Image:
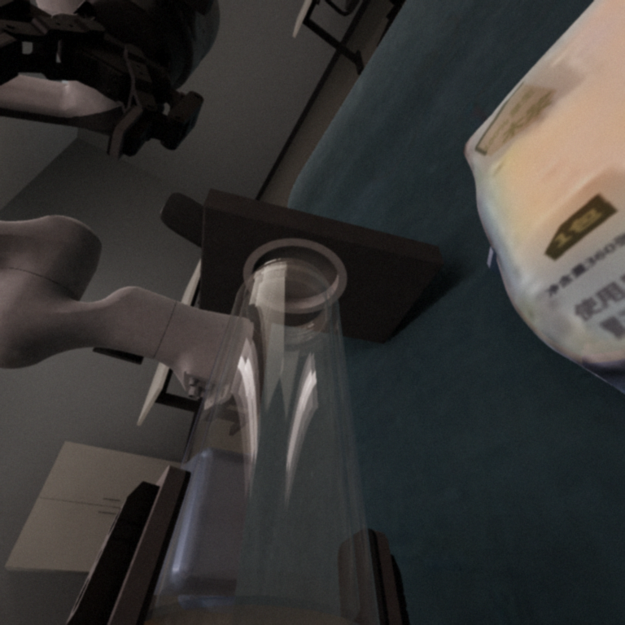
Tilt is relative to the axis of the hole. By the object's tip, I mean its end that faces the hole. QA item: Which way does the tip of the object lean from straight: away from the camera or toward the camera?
The tip leans 15.7° away from the camera.
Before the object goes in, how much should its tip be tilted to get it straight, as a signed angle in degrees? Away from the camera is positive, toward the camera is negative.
-15.7°
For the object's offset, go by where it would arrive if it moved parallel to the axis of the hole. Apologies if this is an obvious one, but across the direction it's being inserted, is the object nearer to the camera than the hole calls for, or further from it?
further
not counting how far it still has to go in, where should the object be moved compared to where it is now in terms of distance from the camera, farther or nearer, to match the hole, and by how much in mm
nearer, 6 mm
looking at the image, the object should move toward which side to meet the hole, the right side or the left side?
the right side
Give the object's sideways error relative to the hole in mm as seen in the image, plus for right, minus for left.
-4 mm
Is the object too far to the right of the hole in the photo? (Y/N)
N
